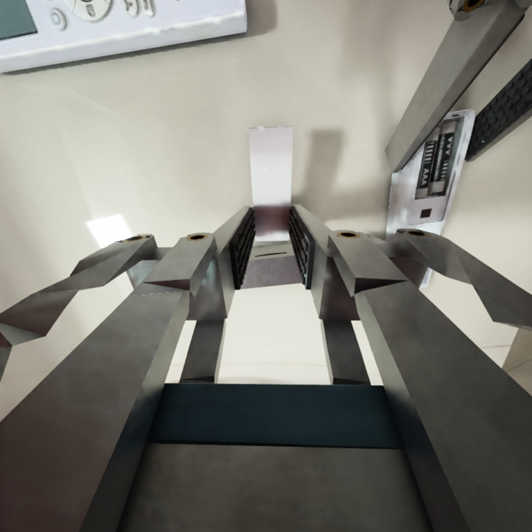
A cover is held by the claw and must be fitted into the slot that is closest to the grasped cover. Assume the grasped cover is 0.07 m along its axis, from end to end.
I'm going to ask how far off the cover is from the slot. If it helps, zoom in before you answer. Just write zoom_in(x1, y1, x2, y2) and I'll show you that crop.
zoom_in(190, 90, 410, 310)
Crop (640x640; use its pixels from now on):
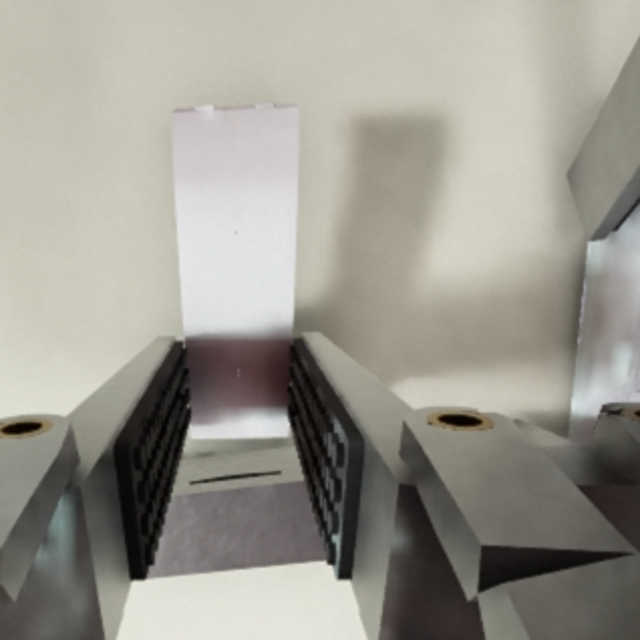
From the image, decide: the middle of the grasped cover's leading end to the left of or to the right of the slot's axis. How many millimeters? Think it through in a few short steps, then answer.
Leading end at (239, 436), slot at (234, 477)
Gap along the axis ≈ 12.7 mm
Pushed straight in, it lands at (245, 482)
Its miss has a component of 10.0 px to the right
Scale that way ≈ 3.64 px/mm
Offset = 10.0 / 3.64 = 2.7 mm
=> right, 2.7 mm
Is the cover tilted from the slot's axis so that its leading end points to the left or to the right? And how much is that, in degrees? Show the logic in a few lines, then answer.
Leading end at (239, 436)
50 mm back along its center line: (236, 217)
If it were straight, that would be at (211, 222)
The difference has a component of 23.9 px to the right
At about 4.53 px/mm, that's 23.9 / 4.53 = 5.3 mm
Its back end leans asin(5.3 / 50) = 6° that way, so its leading end points to the left
=> left, 6 degrees
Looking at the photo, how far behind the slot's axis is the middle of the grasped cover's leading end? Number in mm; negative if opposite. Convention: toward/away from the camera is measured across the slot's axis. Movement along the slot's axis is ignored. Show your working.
Leading end at (239, 436), slot at (234, 477)
Gap along the axis ≈ 12.7 mm
Pushed straight in, it lands at (245, 482)
Its miss has a component of 7.1 px toward the viewer
Scale that way ≈ 1.11 px/mm
Offset = 7.1 / 1.11 = 6.4 mm
=> -6.4
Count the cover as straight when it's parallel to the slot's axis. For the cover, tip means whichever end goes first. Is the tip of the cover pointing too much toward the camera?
No
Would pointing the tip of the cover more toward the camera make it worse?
No
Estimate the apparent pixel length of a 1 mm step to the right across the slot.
3.6
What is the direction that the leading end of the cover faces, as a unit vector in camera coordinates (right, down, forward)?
[0.03, 0.88, 0.48]
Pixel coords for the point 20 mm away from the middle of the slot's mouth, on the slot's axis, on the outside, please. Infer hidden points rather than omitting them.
(224, 406)
